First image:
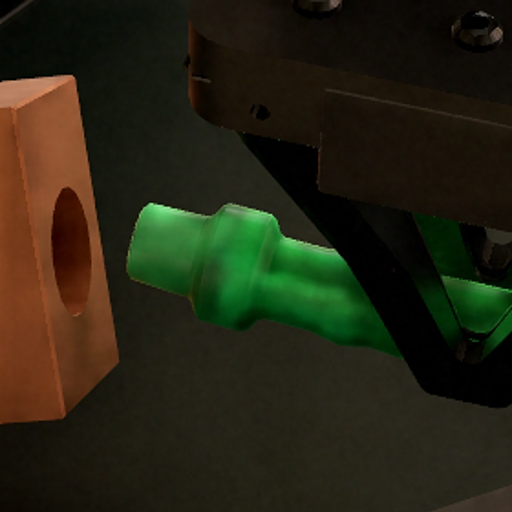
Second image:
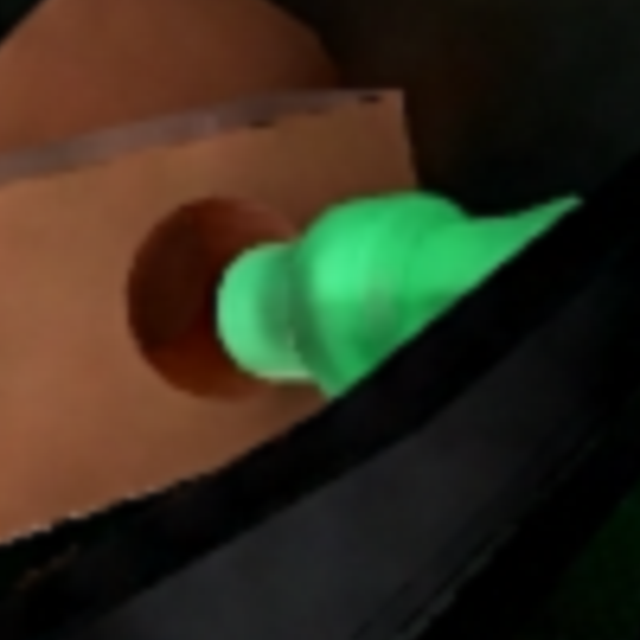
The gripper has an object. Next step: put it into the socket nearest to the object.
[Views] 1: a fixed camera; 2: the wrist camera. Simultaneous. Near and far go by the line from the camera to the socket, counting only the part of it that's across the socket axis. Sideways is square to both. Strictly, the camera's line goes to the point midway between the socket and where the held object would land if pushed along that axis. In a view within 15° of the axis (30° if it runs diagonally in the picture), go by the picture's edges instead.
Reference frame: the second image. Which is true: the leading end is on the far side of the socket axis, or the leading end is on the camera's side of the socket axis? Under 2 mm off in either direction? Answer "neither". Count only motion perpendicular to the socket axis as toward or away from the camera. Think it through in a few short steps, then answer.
The second image: leading end at (263, 312), socket at (227, 297)
The first image: leading end at (136, 240), socket at (71, 251)
Let g be the gap along the axis, d the offset away from the second image's camera, and s the offset downward in the second image
s ≈ 0.3 mm
In the second image it looks 3.5 mm out along the axis: 0.4 g + 0.92 d = 3.5
In the first image it looks 10.2 mm out along the axis: 0.95 g - 0.09 d - 0.31 s = 10.2
Solving: g = 10.8 mm, d = -0.9 mm
So: neither
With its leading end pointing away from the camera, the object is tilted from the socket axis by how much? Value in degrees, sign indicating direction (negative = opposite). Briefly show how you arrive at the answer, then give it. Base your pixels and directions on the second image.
Leading end at (263, 312)
10 mm back along its center line: (344, 308)
If it were straight, that would be at (312, 326)
The difference has a component of 30.6 px away from the camera
At about 10.56 px/mm, that's 30.6 / 10.56 = 2.9 mm
Its tail end leans asin(2.9 / 10) = 17° that way, so its leading end points towards the camera
So: -17
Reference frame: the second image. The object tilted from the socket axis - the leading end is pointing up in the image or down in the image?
Down
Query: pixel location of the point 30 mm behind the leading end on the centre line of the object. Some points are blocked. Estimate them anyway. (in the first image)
(320, 288)
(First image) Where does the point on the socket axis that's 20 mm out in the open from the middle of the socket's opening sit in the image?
(193, 241)
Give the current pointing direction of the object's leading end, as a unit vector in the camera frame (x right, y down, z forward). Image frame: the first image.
[-0.97, -0.26, 0.02]
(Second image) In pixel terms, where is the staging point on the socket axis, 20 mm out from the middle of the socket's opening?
(318, 323)
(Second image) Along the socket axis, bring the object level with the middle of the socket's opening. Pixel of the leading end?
(218, 299)
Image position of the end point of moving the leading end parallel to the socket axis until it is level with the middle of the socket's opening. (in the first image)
(71, 245)
